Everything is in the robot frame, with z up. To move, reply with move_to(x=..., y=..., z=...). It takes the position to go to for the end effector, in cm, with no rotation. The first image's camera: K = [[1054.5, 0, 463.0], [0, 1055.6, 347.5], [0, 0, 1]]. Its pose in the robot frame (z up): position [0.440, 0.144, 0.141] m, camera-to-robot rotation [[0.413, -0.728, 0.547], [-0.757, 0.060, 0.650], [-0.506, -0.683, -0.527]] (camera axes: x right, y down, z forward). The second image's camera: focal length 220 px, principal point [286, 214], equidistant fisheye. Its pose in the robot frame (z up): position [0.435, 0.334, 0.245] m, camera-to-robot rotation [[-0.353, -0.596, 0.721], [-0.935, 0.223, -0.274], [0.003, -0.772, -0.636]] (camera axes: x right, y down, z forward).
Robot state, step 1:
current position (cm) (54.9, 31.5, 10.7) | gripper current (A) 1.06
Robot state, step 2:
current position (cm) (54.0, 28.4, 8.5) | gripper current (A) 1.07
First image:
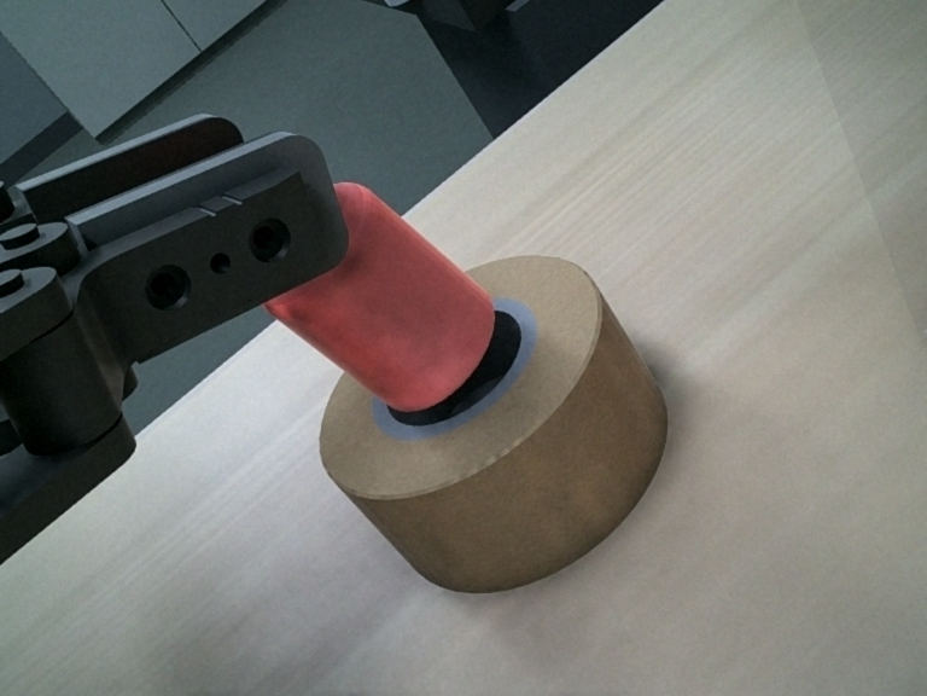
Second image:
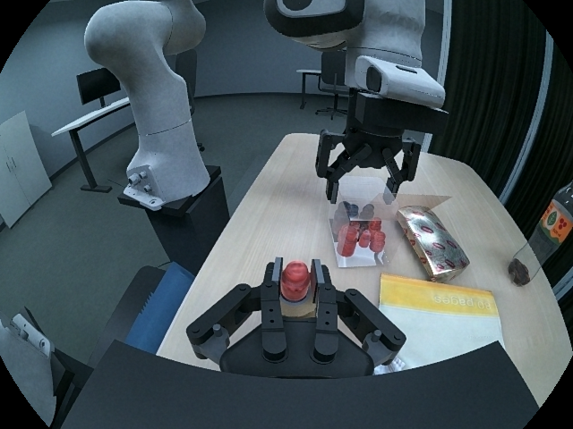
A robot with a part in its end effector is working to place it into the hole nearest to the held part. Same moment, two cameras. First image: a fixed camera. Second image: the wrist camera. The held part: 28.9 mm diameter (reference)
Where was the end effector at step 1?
(54.9, 31.5, 10.7)
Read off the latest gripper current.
1.07 A
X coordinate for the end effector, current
54.0 cm
